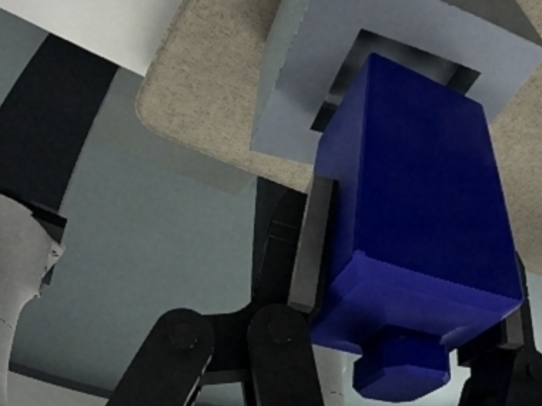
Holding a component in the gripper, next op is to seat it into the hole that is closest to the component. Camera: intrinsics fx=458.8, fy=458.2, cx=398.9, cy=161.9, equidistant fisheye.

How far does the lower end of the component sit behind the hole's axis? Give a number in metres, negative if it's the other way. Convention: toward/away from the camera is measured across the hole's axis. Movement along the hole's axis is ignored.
+0.0004

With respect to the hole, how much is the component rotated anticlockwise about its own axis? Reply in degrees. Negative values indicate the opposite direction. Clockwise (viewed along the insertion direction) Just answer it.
-2

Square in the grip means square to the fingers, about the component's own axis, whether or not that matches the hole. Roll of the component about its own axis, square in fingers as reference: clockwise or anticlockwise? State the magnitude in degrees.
6 deg clockwise

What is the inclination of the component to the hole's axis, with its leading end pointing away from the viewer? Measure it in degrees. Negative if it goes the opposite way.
+6

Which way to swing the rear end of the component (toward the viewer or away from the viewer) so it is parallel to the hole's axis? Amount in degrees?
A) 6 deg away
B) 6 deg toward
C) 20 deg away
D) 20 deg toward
A

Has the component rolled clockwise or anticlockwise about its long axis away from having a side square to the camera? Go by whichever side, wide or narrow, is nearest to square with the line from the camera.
Clockwise
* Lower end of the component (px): x=398, y=122
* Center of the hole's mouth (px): x=393, y=100
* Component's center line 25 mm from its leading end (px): x=398, y=171
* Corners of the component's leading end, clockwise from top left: x=371, y=49, x=484, y=104, x=419, y=181, x=317, y=141
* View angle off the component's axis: 39 deg
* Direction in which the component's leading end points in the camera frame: [-0.01, -0.69, 0.73]
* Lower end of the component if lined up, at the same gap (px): x=397, y=122
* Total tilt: 9 deg
